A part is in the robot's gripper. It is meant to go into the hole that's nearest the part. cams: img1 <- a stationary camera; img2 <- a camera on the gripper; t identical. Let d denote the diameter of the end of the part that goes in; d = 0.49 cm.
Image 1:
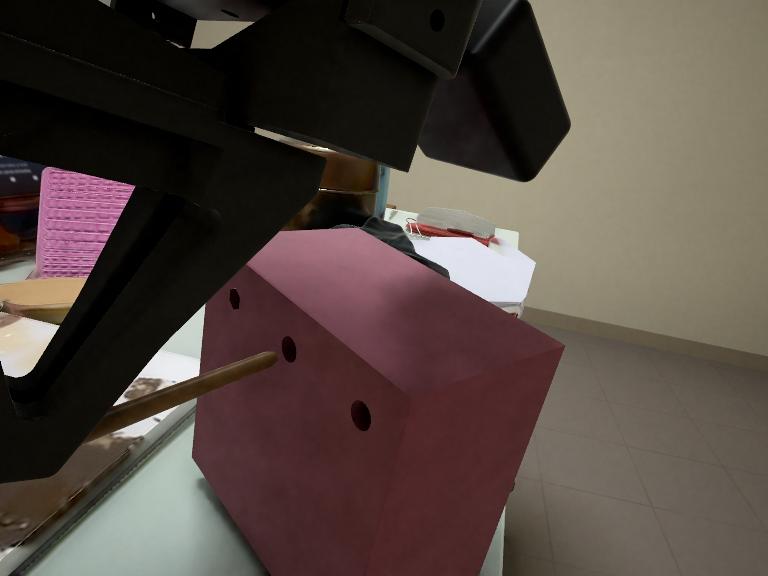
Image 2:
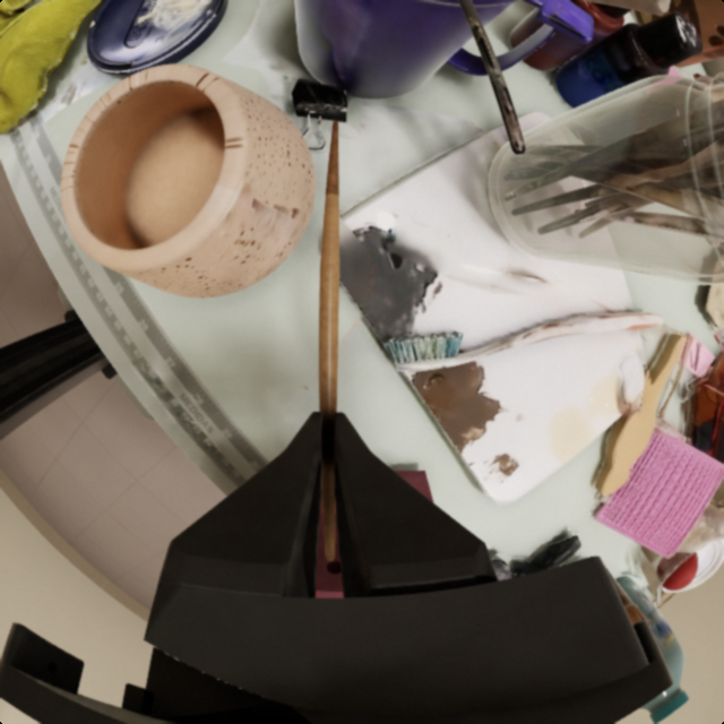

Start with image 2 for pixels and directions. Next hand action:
Swing the part's tail end 10° to the near side, pivoting on its leading end. Shift the part 1.8 mm right. Then guide it straight in.
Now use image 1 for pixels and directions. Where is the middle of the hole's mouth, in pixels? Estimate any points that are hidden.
(288, 349)
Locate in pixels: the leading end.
(275, 356)
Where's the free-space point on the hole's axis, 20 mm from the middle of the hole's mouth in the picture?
(214, 365)
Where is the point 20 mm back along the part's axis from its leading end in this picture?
(197, 386)
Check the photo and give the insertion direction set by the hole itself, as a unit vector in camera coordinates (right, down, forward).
[0.74, -0.11, 0.66]
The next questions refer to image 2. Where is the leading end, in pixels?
(330, 559)
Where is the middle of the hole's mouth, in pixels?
(335, 567)
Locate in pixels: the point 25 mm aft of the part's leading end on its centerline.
(329, 509)
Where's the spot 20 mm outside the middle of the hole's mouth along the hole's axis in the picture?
(334, 535)
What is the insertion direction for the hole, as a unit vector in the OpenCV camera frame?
[-0.03, 0.95, 0.30]
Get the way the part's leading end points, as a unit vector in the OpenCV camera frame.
[-0.02, 0.99, 0.13]
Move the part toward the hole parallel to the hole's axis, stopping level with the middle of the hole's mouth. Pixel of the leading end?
(330, 567)
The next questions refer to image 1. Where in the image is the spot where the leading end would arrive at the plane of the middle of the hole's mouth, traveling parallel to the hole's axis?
(292, 352)
